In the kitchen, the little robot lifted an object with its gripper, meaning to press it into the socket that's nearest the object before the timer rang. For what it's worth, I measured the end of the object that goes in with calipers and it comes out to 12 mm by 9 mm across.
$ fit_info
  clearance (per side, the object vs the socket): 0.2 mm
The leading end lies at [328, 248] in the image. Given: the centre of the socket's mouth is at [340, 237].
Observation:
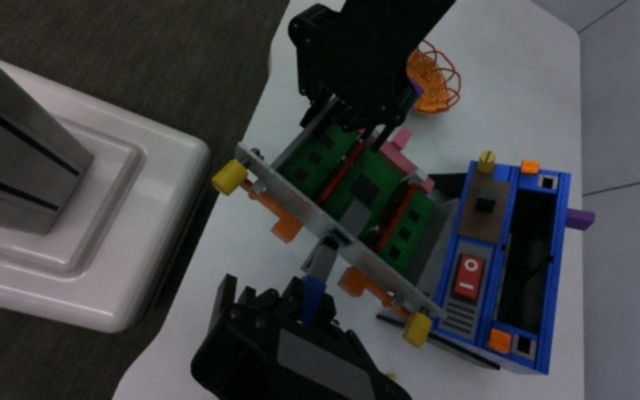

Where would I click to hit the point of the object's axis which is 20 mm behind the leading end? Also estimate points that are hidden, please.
[316, 276]

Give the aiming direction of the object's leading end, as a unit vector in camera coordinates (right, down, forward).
[0.41, -0.80, 0.43]

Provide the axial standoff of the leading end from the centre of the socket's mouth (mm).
12.2

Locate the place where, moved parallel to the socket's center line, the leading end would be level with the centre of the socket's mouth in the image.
[338, 234]

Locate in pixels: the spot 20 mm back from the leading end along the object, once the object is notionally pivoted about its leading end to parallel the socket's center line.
[312, 273]

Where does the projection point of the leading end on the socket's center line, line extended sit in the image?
[331, 251]

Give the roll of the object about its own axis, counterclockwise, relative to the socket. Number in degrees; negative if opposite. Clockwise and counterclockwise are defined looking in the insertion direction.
-1

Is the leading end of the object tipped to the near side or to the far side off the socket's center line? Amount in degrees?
2° to the near side

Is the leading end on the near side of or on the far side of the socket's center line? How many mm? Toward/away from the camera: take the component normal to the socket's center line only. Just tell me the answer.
1.9 mm to the near side

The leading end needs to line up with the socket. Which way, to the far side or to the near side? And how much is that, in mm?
1.9 mm to the far side

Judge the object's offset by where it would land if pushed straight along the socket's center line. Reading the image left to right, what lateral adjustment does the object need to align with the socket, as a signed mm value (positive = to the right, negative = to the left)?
+2.2 mm

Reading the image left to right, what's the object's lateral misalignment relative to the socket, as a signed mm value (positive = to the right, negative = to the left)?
-2.2 mm

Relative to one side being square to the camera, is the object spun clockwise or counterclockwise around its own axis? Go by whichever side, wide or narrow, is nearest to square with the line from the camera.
Clockwise

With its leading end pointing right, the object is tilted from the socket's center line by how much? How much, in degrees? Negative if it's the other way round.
-9

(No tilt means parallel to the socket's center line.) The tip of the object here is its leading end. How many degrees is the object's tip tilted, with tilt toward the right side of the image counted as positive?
-9°
